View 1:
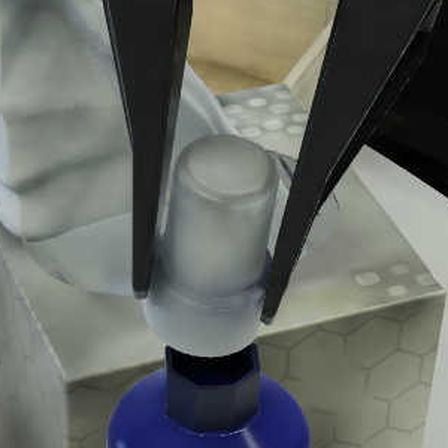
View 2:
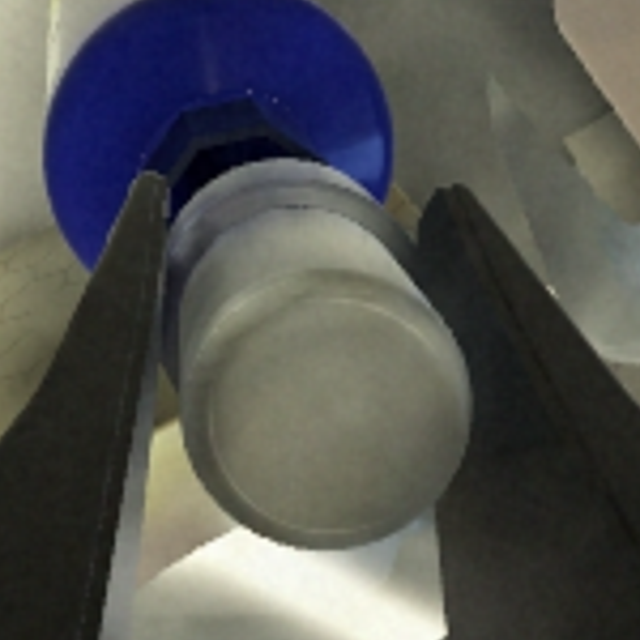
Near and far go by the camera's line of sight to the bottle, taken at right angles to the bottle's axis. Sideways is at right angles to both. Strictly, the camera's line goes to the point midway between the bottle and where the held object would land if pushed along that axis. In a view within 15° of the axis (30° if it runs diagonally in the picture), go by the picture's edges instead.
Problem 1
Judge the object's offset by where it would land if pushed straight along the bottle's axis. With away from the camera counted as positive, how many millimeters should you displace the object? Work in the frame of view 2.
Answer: -5.3 mm

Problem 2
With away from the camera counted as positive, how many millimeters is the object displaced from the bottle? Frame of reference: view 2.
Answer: 5.3 mm

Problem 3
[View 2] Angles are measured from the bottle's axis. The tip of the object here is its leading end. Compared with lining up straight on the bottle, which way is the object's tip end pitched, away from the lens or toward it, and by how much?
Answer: Away from the lens, 11°

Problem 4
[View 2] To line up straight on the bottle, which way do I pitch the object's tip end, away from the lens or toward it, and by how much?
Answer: Toward the lens, 11°

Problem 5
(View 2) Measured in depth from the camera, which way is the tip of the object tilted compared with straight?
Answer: Away from the camera
